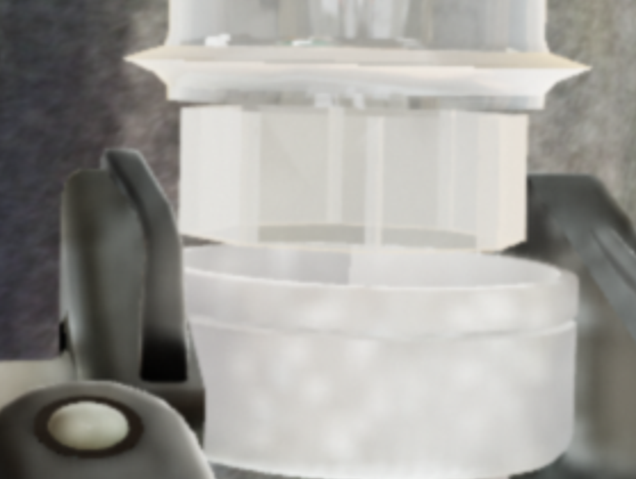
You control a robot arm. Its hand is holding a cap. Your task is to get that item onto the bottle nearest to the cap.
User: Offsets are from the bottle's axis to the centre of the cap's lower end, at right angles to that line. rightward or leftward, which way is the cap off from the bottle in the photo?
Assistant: rightward
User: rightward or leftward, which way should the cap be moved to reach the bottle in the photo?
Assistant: leftward
